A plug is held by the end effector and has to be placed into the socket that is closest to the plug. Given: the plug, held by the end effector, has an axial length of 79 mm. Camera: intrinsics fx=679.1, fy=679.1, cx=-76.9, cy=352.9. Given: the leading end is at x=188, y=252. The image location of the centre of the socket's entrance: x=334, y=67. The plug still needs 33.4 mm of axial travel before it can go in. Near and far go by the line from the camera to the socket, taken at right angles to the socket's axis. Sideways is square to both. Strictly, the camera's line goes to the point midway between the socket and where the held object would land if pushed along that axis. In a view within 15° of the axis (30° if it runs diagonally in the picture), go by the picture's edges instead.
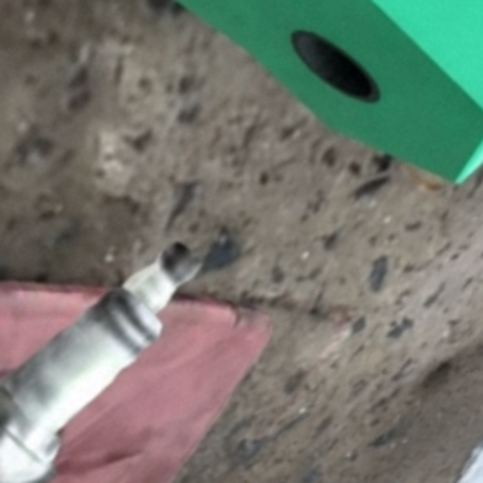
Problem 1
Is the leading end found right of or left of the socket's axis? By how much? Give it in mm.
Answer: 3.9 mm right

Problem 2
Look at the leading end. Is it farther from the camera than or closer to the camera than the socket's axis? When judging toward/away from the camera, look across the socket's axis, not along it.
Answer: closer

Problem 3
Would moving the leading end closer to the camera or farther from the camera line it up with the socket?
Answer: farther

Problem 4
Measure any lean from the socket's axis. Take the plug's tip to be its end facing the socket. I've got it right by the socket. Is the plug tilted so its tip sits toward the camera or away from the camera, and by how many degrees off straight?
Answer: Tip away from the camera, 11°

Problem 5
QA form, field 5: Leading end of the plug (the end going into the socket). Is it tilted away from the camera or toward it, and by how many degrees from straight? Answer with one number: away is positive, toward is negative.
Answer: 11°

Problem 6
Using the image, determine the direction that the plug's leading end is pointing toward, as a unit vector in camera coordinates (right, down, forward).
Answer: [0.69, -0.71, -0.12]

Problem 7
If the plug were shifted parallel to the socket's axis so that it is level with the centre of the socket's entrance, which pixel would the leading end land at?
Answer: x=367, y=72
